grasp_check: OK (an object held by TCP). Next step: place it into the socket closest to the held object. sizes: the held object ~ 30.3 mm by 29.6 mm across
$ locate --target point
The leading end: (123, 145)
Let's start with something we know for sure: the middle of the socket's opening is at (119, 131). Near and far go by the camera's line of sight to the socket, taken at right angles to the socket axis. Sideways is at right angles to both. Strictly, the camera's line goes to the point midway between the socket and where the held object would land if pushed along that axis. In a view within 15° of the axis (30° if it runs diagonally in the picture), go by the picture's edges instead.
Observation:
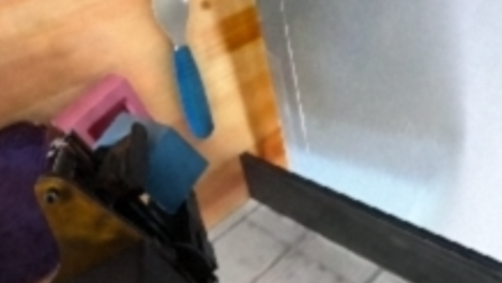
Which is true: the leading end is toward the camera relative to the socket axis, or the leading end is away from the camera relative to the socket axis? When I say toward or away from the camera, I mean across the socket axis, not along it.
toward
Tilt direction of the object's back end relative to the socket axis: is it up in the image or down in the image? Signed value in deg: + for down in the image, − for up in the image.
-1
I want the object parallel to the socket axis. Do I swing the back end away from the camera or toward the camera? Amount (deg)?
away, 7°
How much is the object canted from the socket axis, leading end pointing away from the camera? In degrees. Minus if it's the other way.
+7
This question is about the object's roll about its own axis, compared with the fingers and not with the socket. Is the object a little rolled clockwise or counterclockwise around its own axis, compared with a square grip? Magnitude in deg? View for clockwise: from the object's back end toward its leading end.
counterclockwise, 6°
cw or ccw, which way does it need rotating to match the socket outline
cw
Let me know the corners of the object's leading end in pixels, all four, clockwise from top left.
(121, 110), (155, 139), (124, 179), (89, 150)
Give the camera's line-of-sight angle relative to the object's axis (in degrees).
25°
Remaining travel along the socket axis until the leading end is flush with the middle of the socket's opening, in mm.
Unclear from this far: roughly 9 to 34 mm. A closer look would help.
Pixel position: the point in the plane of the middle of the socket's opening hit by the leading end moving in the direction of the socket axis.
(108, 135)
